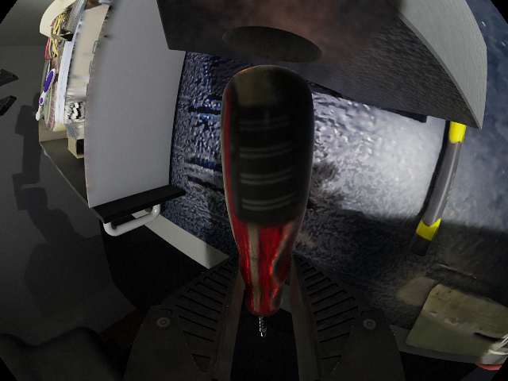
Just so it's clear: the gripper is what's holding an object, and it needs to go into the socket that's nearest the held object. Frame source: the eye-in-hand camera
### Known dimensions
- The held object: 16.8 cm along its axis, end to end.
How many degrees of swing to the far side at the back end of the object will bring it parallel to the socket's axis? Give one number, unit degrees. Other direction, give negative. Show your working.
If it were straight, the object would be seen about 76° from end-on
It's seen about 81° from end-on
Its back end leans 81 - 76 = 5° to the far side, so its leading end points to the near side
So: -5

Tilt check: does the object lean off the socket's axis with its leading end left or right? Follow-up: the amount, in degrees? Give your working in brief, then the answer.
Leading end at (267,65)
50 mm back along its center line: (267,202)
If it were straight, that would be at (240,205)
The difference has a component of 26.3 px right
At about 2.65 px/mm, that's 26.3 / 2.65 = 9.9 mm
Its back end leans asin(9.9 / 50) = 11° that way, so its leading end points left
So: left, 11°

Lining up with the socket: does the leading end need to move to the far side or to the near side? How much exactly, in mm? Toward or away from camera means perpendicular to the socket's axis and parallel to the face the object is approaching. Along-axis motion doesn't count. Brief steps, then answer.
Leading end at (267,65), socket at (272,46)
Gap along the axis ≈ 7.0 mm
Pushed straight in, it lands at (271,46)
Its miss has a component of 0.3 px to the far side
Scale that way ≈ 0.94 px/mm
Offset = 0.3 / 0.94 = 0.3 mm
So: near side, 0.3 mm

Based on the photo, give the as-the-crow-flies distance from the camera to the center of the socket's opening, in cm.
7.4 cm

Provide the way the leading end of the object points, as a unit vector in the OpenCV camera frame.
[-0.02, -0.91, -0.42]

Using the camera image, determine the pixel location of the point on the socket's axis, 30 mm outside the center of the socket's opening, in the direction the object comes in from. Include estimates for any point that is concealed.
(255,132)

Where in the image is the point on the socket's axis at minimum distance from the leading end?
(268,65)

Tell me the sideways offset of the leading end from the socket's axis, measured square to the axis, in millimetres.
0.5 mm
